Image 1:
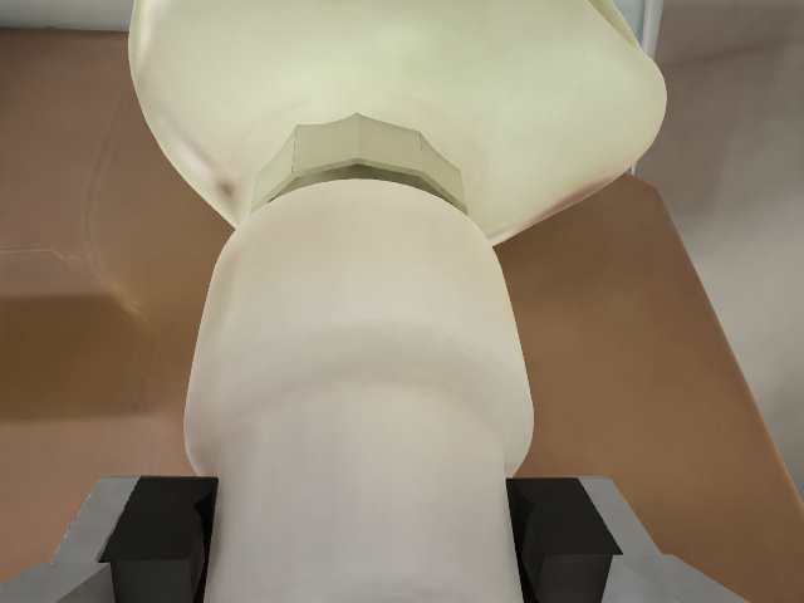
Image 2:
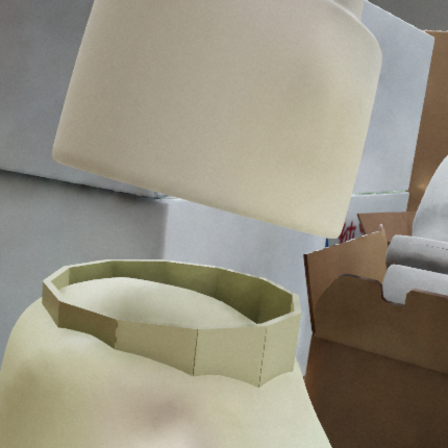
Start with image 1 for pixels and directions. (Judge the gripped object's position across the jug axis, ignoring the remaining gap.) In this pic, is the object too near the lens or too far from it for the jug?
Too near
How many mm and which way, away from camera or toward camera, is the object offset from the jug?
3.4 mm toward the camera.
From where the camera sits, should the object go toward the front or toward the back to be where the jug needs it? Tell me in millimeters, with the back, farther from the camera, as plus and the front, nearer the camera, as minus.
+3.4 mm
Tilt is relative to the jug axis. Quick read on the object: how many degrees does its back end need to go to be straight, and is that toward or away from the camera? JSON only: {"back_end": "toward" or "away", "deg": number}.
{"back_end": "away", "deg": 11}
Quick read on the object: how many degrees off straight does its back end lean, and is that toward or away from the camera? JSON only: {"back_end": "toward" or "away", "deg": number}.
{"back_end": "toward", "deg": 11}
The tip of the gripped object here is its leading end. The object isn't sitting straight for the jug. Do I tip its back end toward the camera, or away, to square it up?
Away
